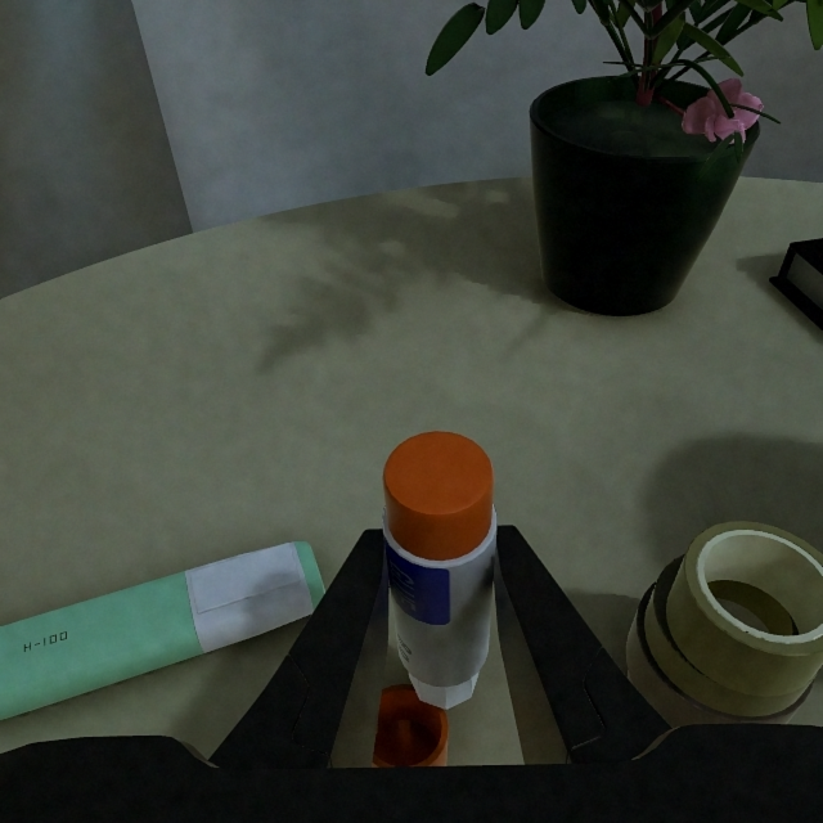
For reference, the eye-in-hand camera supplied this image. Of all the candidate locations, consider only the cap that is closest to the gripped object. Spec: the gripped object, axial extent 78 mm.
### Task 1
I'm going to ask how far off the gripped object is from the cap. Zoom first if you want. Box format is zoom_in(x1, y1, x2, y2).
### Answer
zoom_in(220, 483, 560, 823)
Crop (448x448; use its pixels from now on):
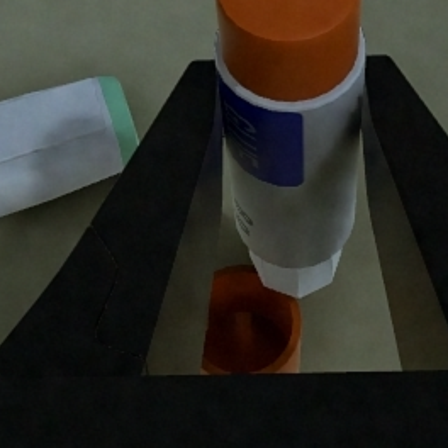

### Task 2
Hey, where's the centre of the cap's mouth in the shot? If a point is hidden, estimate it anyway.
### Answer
(241, 321)

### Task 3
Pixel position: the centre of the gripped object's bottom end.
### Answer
(295, 252)

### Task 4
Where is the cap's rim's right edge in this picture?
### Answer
(293, 321)

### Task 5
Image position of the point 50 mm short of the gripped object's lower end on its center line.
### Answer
(291, 103)

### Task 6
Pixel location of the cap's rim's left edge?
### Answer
(190, 320)

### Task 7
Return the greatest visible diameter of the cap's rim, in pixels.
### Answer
103 px

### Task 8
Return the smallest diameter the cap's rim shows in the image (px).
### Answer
100 px

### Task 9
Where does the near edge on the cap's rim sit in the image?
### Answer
(241, 374)

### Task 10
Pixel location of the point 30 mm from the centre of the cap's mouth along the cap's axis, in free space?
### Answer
(237, 238)

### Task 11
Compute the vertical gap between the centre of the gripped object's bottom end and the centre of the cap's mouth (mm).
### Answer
5.8 mm

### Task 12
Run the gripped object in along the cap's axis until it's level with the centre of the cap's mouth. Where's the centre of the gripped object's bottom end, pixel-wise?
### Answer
(295, 267)

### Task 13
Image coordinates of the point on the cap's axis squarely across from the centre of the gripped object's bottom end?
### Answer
(241, 306)

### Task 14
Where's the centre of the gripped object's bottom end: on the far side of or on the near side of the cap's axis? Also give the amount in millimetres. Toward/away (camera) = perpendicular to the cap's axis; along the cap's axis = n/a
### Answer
Far side, 10.1 mm

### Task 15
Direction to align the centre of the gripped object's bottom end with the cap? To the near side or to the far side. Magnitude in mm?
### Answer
Near side, 10.1 mm

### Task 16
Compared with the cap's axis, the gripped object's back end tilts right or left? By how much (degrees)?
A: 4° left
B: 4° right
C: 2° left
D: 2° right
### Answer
C

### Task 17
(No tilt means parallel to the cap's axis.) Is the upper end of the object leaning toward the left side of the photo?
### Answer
Yes

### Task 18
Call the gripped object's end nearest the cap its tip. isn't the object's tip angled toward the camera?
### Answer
no

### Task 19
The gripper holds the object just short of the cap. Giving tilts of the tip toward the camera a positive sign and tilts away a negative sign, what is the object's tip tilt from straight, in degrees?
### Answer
-3°
